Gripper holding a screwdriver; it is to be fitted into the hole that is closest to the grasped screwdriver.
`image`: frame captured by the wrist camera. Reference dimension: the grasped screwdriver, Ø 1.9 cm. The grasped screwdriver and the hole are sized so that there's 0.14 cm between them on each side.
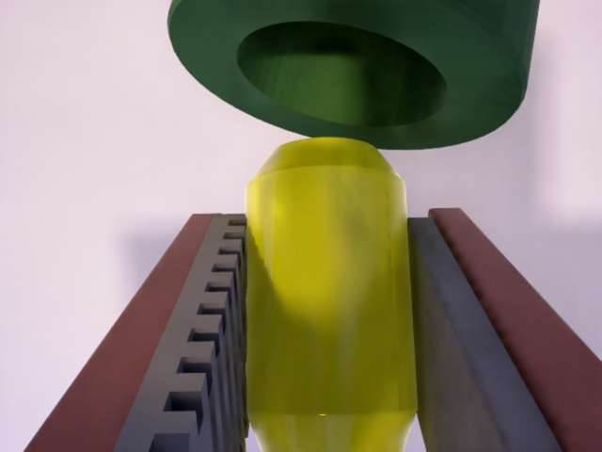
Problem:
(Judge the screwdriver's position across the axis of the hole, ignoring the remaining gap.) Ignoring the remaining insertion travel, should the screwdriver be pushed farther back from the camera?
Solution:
No.
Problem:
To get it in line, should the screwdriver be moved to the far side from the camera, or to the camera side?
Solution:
To the camera side, 11.8 mm.
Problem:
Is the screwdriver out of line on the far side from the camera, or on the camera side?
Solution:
On the far side from the camera, 11.8 mm.
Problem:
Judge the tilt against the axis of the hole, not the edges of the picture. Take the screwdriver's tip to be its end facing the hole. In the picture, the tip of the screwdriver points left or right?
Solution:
left
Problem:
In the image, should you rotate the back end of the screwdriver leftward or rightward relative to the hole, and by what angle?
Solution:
Leftward, 14°
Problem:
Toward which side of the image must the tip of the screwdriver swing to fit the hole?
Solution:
Right
